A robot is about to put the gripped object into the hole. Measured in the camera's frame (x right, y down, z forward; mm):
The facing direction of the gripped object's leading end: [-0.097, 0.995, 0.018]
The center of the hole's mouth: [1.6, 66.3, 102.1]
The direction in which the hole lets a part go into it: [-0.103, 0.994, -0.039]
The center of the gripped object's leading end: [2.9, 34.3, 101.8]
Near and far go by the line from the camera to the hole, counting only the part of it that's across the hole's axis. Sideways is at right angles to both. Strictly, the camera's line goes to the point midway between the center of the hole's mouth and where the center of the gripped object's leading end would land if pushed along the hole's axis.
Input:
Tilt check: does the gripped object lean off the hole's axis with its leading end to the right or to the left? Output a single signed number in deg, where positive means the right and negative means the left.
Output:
+0.1

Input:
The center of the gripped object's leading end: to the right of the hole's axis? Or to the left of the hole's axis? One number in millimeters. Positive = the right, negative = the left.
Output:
-1.9

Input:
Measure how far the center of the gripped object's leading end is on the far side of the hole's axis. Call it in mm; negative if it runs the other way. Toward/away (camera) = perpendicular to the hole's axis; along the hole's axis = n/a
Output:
-1.7

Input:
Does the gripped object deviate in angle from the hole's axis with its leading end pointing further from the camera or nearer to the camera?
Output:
further
